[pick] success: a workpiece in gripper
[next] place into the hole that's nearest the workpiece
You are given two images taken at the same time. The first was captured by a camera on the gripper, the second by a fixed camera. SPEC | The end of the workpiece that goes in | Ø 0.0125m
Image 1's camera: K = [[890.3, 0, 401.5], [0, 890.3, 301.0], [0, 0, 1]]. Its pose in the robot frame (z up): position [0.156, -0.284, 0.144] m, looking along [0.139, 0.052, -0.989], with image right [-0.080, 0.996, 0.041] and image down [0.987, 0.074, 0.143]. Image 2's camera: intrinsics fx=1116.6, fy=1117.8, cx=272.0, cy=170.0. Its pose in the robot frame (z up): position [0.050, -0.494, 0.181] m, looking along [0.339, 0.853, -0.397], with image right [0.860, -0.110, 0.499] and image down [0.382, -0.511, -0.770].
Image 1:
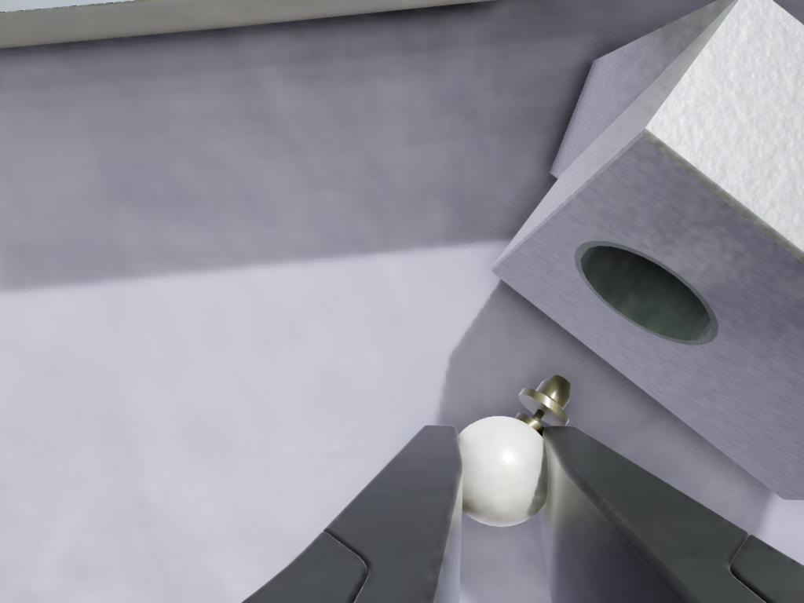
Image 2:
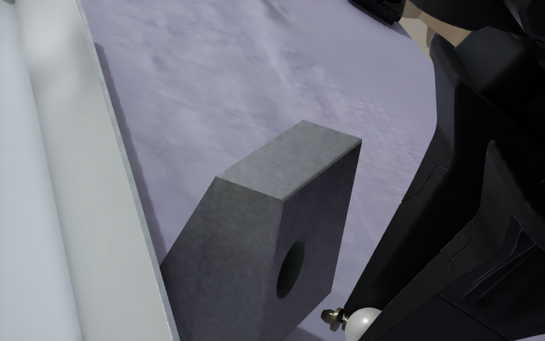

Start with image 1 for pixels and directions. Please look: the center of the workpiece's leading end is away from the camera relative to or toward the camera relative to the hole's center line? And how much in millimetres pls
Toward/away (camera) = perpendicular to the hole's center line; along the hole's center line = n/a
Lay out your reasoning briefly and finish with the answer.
Image 1: leading end at (563, 379), hole at (643, 294)
Image 2: leading end at (321, 313), hole at (290, 269)
Let g be the gap along the axis, d the offset away from image 1's camera, and s the offset to the right in image 1
s ≈ -2.0 mm
In image 1 it looks 14.1 mm out along the axis: 0.91 g + 0.41 d = 14.1
In image 2 it looks 8.3 mm across the axis (down is positive): 0.74 d - 0.68 s = 8.3
Solving: g = 11.3 mm, d = 9.4 mm
So: Away, 9.4 mm
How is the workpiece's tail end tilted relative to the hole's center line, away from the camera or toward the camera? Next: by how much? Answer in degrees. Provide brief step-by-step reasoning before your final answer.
Leading end at (563, 379)
20 mm back along its center line: (471, 511)
If it were straight, that would be at (471, 512)
The difference has a component of 0.2 px toward the camera
At about 1.06 px/mm, that's 0.2 / 1.06 = 0.2 mm
Its tail end leans asin(0.2 / 20) = 1° that way, so its leading end points away from the camera
So: Toward, 1°
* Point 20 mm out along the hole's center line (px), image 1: (549, 431)
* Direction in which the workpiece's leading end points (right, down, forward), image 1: [0.60, -0.76, 0.27]
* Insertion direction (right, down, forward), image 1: [0.59, -0.76, 0.26]
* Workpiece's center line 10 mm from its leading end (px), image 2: (355, 326)
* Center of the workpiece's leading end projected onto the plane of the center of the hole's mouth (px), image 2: (285, 299)
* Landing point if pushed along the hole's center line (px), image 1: (611, 310)
